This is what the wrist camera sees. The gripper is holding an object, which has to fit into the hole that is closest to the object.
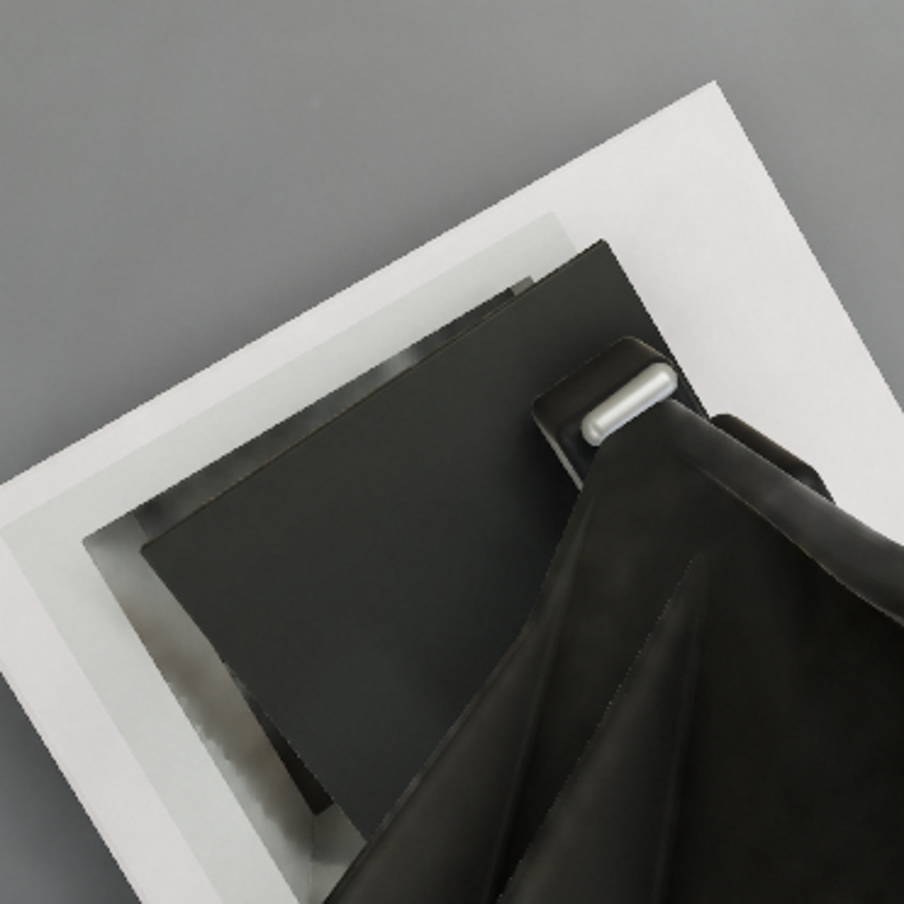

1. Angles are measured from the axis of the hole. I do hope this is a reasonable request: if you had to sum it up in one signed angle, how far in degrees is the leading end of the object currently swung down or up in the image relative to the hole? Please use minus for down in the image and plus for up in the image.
+10°
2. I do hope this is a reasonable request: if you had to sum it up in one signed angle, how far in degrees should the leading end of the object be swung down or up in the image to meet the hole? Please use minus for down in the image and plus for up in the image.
-10°
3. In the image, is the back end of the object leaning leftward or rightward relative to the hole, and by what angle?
Rightward, 7°
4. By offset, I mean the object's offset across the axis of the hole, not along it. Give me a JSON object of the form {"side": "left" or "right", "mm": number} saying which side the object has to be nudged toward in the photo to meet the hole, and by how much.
{"side": "left", "mm": 10}
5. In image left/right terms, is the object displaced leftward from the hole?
No
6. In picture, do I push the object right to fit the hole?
No
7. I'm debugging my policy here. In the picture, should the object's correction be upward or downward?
Downward
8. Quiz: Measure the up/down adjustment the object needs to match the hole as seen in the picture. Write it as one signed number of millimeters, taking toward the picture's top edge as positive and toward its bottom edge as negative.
-6 mm
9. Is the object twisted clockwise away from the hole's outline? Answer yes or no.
No
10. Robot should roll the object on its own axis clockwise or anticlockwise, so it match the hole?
clockwise
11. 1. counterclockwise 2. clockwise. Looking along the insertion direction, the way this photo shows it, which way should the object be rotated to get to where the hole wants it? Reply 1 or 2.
2
